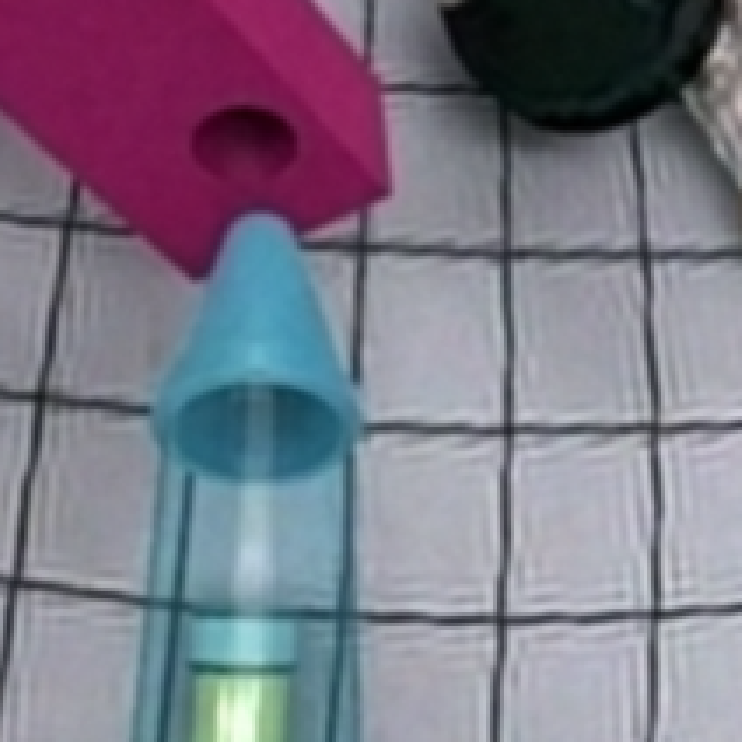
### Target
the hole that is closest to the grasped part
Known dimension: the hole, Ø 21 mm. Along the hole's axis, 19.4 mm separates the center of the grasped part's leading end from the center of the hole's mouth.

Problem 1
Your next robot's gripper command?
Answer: Tilt the grasped part's back end 5° to the far side, pivoting on its leading end. Move the grasped part 3.4 mm left and 3.4 mm to the near side. Then push it straight in.
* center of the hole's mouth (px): [244, 145]
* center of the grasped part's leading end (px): [260, 232]
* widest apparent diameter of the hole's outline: 108 px
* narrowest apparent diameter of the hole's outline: 76 px
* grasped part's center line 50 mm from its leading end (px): [256, 454]
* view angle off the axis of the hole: 45°
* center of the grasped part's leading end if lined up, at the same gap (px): [242, 219]
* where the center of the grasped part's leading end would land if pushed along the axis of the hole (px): [262, 158]
